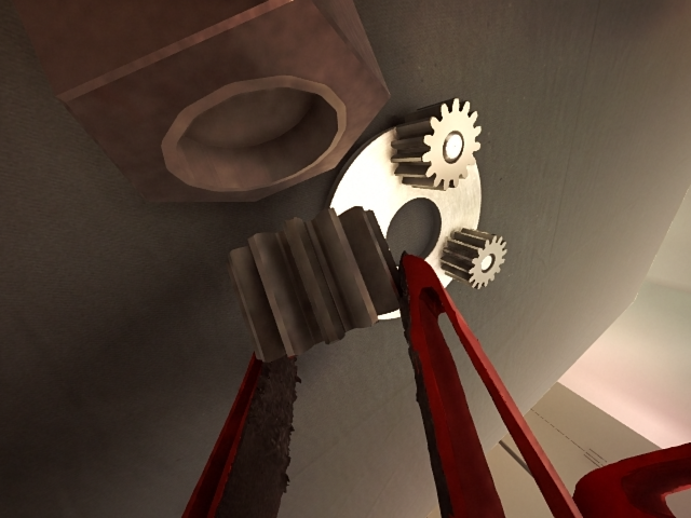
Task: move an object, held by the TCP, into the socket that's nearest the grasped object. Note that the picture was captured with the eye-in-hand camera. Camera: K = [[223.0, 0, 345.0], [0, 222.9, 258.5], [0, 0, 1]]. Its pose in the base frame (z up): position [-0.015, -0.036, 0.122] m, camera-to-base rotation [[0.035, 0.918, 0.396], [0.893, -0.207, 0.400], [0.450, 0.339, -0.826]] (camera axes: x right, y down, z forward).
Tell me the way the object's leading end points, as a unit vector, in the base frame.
[-0.82, -0.09, -0.56]
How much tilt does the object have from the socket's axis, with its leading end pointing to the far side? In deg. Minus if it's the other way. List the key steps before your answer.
If it were straight, the object would be seen about 84° from end-on
It's seen about 76° from end-on
Its tail end leans 84 - 76 = 8° to the near side, so its leading end points to the far side
So: 8
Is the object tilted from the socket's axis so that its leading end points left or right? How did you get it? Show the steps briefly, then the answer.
Leading end at [304, 240]
20 mm back along its center line: [329, 306]
If it were straight, that would be at [331, 303]
The difference has a component of 2.7 px left
At about 3.53 px/mm, that's 2.7 / 3.53 = 0.8 mm
Its tail end leans asin(0.8 / 20) = 2° that way, so its leading end points right
So: right
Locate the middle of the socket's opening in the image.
[267, 151]
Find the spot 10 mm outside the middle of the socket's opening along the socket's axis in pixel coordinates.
[281, 184]
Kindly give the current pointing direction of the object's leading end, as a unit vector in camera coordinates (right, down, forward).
[-0.36, -0.93, 0.11]
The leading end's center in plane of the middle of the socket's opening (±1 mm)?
no
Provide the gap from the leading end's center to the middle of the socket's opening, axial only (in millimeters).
27.5
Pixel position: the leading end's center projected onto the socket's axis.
[304, 240]
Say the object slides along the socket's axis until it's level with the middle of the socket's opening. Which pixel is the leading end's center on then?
[267, 151]
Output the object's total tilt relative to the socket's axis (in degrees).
8
